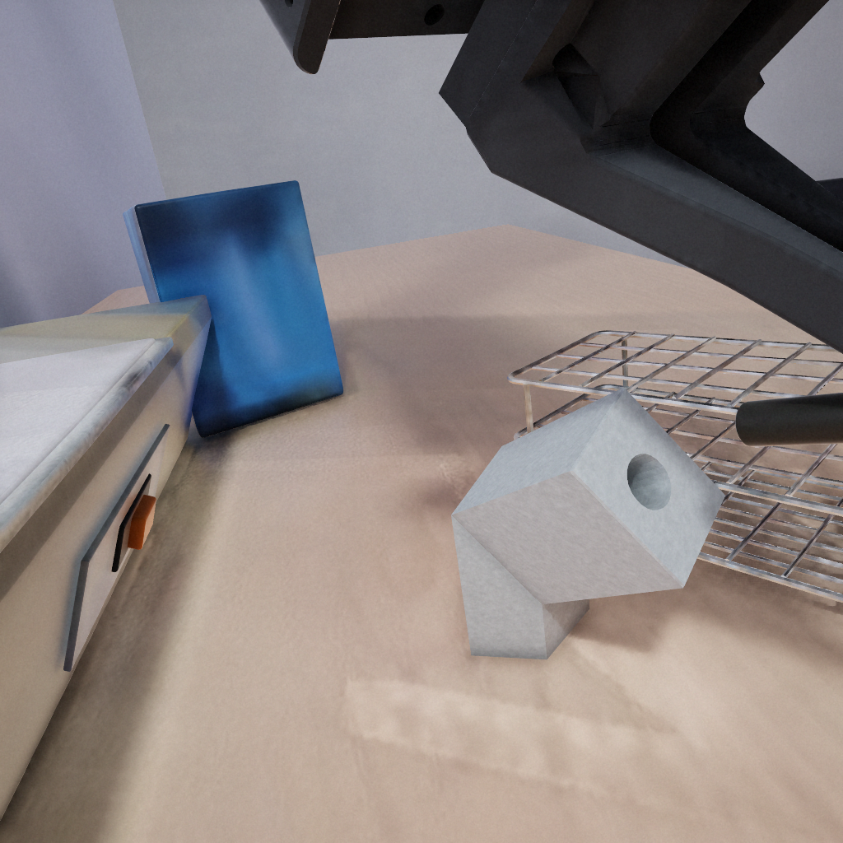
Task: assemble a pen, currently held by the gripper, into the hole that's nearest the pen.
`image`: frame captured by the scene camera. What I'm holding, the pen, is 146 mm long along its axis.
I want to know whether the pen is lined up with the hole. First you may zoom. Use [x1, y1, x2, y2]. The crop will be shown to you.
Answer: [523, 310, 843, 630]
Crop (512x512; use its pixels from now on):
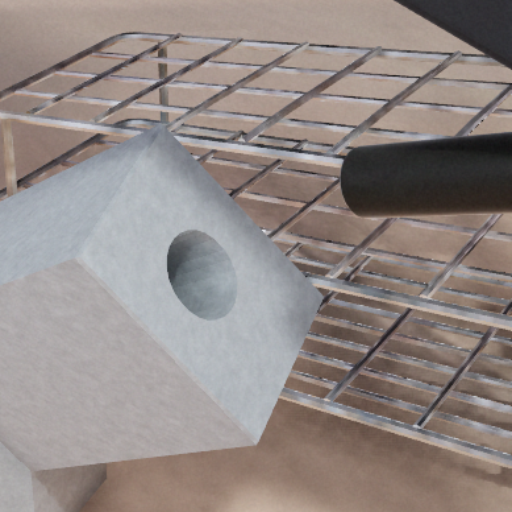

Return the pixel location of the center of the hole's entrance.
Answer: (202, 274)

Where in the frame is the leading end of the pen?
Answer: (357, 182)

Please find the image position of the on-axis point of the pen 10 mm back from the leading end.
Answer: (453, 175)

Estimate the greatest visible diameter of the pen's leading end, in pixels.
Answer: 73 px

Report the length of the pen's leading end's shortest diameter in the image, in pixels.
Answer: 42 px

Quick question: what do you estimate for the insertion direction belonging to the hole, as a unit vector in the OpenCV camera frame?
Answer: [-0.45, 0.30, 0.84]

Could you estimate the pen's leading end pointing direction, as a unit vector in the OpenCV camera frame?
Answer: [-0.54, 0.08, 0.84]

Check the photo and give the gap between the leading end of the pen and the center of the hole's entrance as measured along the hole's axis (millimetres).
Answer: 27.1 mm

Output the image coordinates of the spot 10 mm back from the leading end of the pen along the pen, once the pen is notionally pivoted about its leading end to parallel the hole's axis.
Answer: (444, 153)

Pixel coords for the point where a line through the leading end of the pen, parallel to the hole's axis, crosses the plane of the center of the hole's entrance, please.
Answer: (176, 245)

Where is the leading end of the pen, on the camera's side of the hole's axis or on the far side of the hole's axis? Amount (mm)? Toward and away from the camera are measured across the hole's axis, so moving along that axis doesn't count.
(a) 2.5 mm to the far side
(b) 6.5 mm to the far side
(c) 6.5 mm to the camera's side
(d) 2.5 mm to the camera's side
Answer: d

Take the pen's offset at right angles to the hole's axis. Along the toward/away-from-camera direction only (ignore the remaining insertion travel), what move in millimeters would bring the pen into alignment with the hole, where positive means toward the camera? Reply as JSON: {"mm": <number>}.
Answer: {"mm": -2.5}

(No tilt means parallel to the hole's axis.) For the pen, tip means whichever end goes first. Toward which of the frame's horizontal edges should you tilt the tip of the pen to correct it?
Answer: Toward the bottom edge
